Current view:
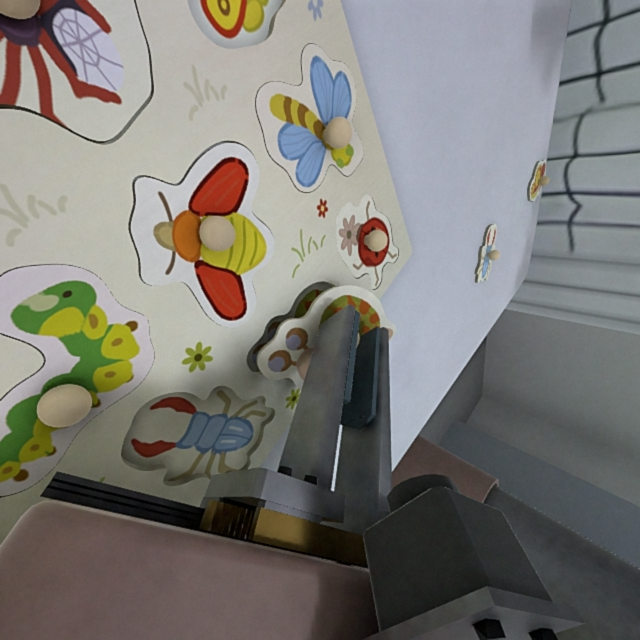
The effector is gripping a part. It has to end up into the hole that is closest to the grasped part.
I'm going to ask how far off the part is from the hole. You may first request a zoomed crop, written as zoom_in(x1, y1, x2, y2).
zoom_in(200, 200, 460, 460)
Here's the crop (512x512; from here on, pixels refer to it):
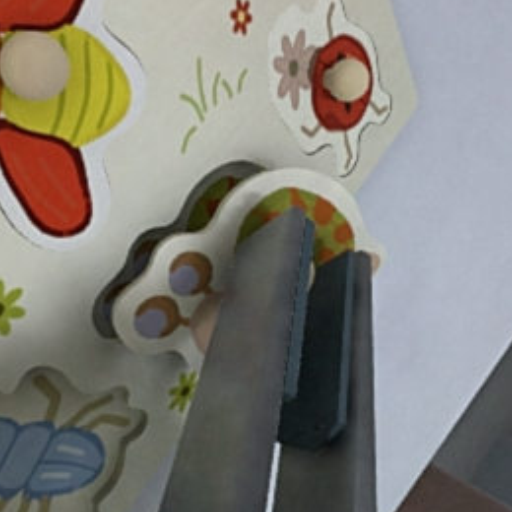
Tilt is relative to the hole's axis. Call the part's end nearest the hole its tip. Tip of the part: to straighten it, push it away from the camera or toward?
Toward
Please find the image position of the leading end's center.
(255, 281)
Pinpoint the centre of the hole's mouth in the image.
(210, 267)
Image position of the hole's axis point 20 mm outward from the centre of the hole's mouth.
(260, 288)
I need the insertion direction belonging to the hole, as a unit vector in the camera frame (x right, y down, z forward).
[-0.69, -0.24, 0.68]
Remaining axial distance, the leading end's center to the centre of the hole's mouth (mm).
17.8 mm
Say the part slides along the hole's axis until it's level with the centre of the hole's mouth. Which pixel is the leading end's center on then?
(210, 263)
